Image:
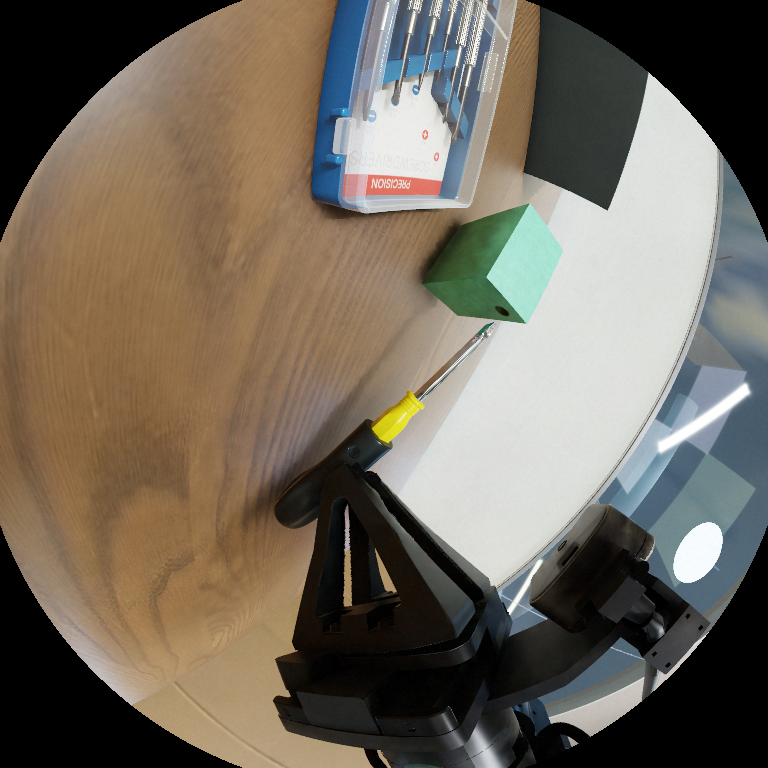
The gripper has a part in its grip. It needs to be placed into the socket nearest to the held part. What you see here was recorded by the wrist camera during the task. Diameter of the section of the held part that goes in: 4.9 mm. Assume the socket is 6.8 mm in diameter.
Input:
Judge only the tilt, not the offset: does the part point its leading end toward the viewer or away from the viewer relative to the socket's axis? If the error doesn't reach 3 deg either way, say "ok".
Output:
Toward
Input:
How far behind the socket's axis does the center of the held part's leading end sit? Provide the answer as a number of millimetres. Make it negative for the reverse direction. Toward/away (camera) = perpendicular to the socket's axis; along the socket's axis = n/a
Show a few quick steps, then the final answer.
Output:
Leading end at x=494, y=323, socket at x=502, y=311
Gap along the axis ≈ 6.8 mm
Pushed straight in, it lands at x=501, y=310
Its miss has a component of 0.1 px toward the viewer
Scale that way ≈ 0.87 px/mm
Offset = 0.1 / 0.87 = 0.1 mm
Answer: -0.1
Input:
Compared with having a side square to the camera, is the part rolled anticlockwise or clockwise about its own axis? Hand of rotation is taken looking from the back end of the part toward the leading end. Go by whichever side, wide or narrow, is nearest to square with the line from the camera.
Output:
Clockwise
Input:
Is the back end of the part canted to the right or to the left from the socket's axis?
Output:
Left
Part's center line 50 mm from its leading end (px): x=413, y=402
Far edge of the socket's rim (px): x=500, y=313
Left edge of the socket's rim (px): x=495, y=307
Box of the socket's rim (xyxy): [495, 306, 508, 315]
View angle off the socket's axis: 67 deg
